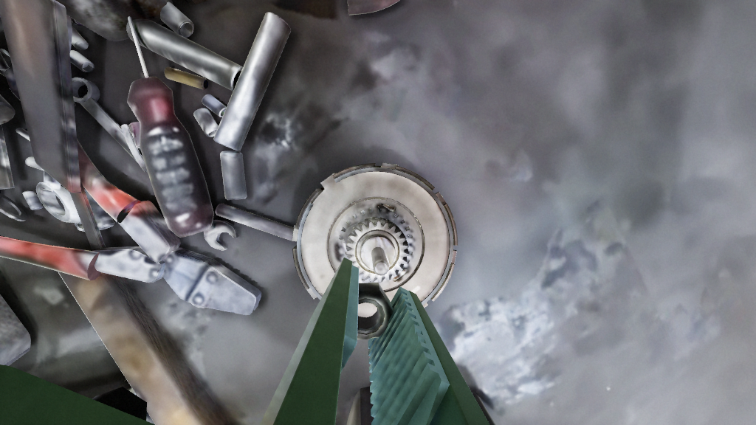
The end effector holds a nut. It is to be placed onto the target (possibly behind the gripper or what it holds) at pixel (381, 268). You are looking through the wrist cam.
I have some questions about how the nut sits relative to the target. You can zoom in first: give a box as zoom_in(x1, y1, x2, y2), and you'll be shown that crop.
zoom_in(290, 220, 420, 350)
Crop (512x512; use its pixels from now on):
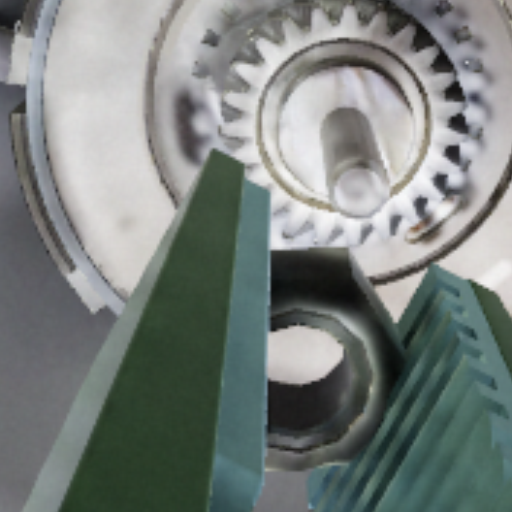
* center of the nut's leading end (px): x=296, y=337
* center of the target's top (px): x=359, y=191
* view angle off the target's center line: 17°
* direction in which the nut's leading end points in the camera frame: [-0.07, -0.11, 0.99]
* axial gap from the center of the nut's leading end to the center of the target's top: 53.3 mm
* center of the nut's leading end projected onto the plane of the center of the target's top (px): x=293, y=173
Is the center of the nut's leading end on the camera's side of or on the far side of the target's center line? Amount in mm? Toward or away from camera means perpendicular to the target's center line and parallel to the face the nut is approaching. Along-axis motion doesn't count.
3.8 mm to the camera's side
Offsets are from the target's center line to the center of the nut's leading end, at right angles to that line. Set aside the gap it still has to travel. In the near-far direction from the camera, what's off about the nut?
It's too near the camera.
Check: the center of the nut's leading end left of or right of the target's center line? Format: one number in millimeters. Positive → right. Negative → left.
-9.0
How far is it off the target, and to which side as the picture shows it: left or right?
9.0 mm to the left
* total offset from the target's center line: 9.7 mm
